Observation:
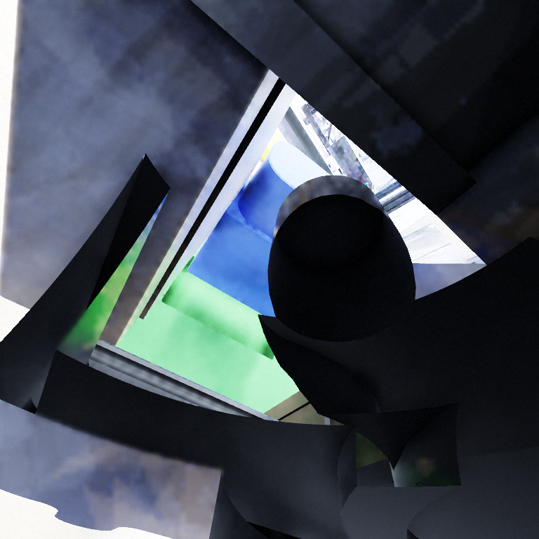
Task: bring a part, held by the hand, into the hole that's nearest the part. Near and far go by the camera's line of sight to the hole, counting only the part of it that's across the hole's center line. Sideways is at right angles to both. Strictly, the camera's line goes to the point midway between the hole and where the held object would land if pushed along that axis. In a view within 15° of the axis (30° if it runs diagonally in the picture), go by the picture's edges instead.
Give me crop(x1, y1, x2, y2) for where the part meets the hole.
crop(90, 210, 310, 430)
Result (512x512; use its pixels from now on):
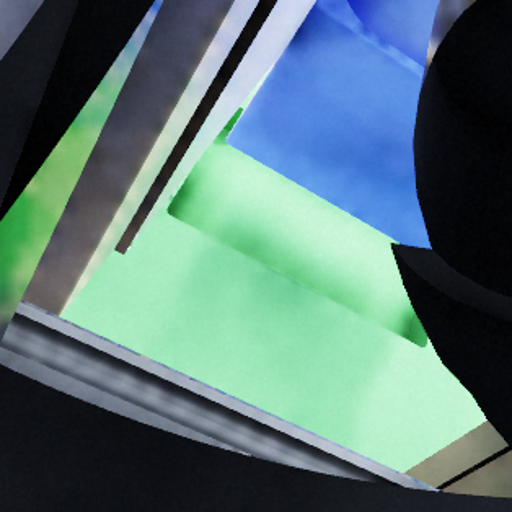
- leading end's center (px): (387, 169)
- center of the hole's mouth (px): (327, 223)
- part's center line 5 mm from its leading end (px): (399, 157)
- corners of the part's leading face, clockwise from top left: (284, 44), (509, 188), (495, 298), (223, 142)
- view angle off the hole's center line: 37 deg
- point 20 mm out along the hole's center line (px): (369, 185)
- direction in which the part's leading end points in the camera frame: [-0.55, 0.53, 0.65]
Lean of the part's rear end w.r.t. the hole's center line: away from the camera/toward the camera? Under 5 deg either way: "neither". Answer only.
neither
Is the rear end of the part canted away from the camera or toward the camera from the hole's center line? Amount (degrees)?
away, 1 deg
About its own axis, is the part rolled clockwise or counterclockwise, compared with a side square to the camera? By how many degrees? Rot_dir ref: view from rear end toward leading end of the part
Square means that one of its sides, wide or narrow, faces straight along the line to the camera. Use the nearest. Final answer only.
counterclockwise, 20 deg
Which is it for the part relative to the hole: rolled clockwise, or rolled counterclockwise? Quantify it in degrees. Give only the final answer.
0 deg
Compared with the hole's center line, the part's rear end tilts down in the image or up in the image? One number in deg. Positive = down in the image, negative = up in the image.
-1
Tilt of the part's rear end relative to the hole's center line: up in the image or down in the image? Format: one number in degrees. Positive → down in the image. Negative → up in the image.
-1
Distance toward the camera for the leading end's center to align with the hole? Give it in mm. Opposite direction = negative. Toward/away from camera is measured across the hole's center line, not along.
1.8
